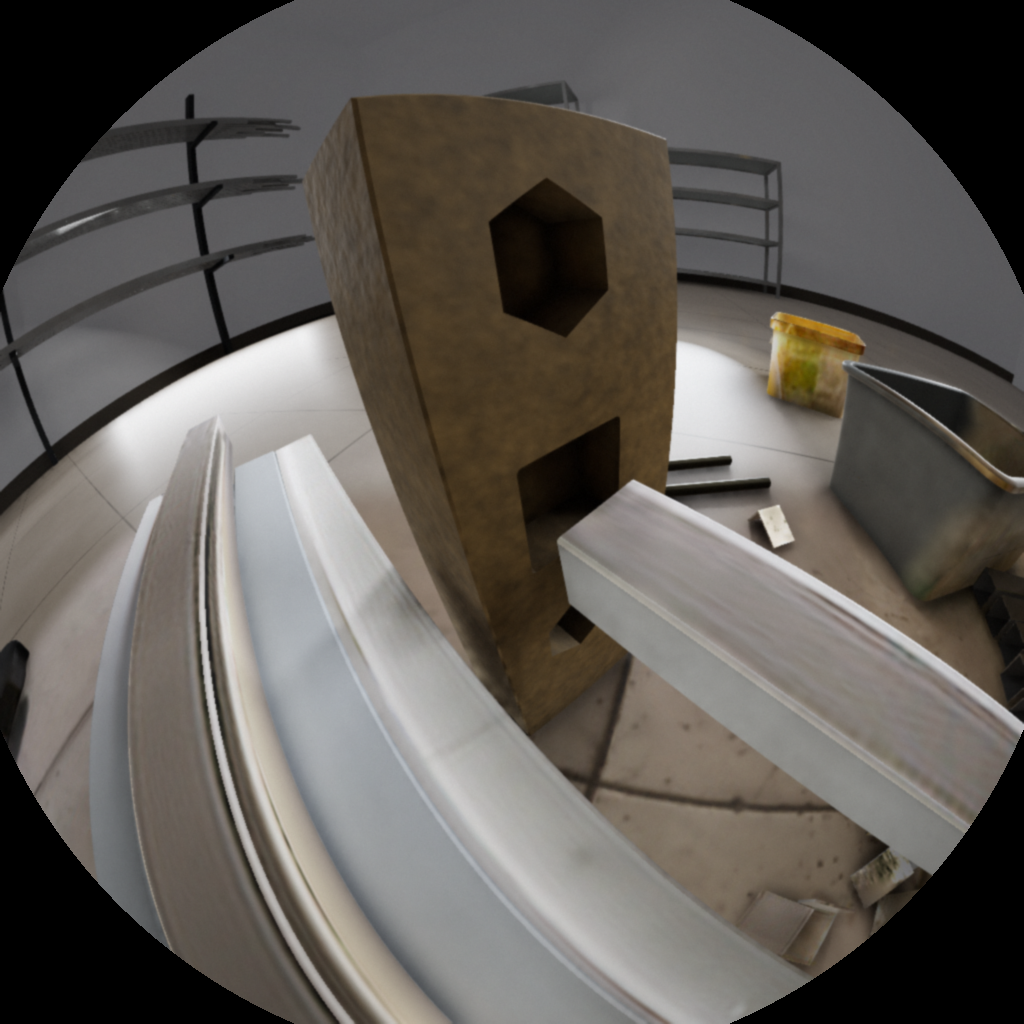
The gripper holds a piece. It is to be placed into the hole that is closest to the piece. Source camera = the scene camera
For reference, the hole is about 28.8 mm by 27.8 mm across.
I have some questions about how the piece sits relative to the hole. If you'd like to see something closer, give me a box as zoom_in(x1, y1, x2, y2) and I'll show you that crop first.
zoom_in(380, 270, 870, 760)
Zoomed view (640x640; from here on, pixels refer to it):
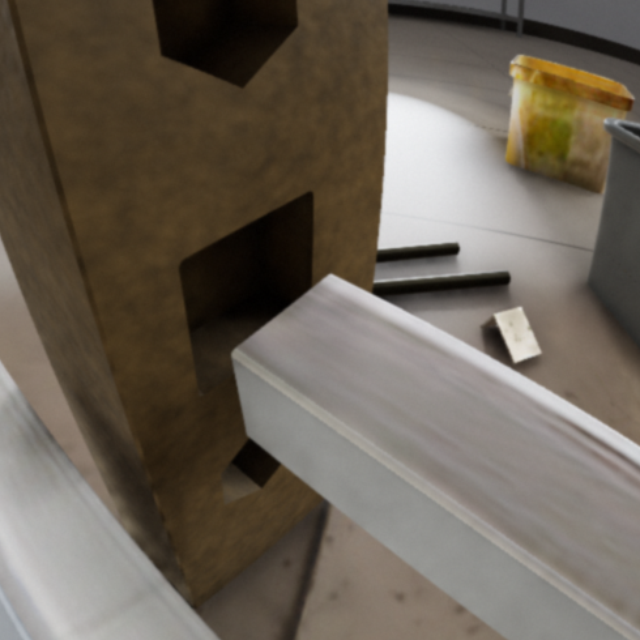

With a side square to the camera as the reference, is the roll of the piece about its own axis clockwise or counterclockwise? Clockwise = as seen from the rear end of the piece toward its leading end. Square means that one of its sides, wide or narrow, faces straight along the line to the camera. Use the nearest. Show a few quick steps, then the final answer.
Across its leading end, its midline runs from (239, 399) to (333, 320)
Square to the camera, that would run from (251, 415) to (326, 299)
So it's rolled about 32° clockwise
=> Clockwise

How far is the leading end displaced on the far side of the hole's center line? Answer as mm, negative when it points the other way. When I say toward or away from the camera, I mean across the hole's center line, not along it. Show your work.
Leading end at (289, 358), hole at (257, 295)
Gap along the axis ≈ 6.9 mm
Pushed straight in, it lands at (261, 339)
Its miss has a component of 26.7 px farther from the camera
Scale that way ≈ 3.18 px/mm
Offset = 26.7 / 3.18 = 8.4 mm
=> 8.4

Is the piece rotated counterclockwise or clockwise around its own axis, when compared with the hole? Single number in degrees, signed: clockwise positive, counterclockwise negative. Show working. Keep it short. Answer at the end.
Across its leading end, its midline runs from (239, 399) to (333, 320)
Matched to the hole, that would run from (239, 395) to (333, 324)
So it's rolled about 5° counterclockwise
=> -5

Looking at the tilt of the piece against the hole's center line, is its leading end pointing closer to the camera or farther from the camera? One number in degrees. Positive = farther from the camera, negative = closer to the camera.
1

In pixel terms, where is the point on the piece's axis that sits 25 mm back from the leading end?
(409, 436)

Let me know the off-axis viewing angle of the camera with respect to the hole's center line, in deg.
55

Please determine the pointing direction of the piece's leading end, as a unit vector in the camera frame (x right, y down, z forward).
[-0.59, -0.42, 0.68]

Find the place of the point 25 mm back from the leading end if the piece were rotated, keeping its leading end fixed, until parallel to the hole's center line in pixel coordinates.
(409, 437)
